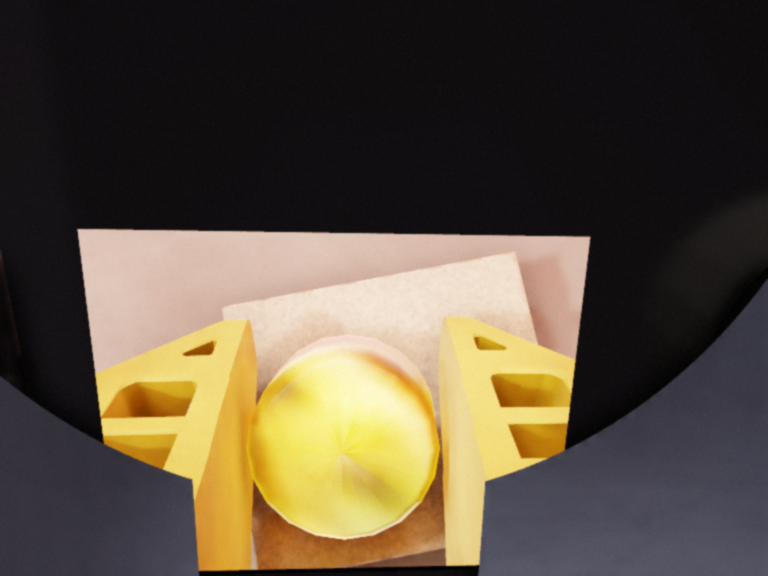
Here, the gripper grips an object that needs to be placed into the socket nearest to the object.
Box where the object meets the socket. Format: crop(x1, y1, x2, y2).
crop(210, 276, 510, 576)
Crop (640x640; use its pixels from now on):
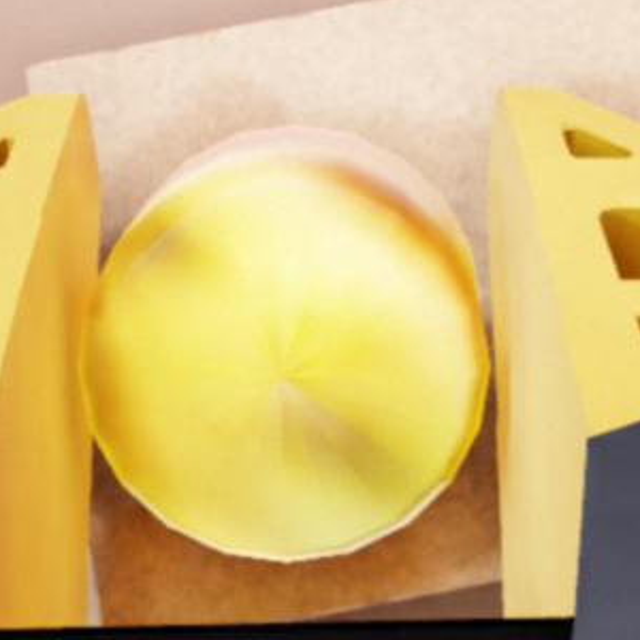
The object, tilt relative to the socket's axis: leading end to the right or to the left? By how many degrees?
1° left
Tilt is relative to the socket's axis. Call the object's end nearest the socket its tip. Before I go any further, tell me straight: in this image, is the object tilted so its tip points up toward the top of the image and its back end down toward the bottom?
Yes
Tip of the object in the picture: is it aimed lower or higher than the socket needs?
higher
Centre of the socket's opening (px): [305, 302]
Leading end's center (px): [297, 301]
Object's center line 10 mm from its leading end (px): [288, 343]
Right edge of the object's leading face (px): [478, 301]
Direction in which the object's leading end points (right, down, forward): [0.02, -0.13, 0.99]
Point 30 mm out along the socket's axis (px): [272, 290]
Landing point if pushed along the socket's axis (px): [304, 304]
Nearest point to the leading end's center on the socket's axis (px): [298, 299]
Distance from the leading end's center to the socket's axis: 0.2 mm
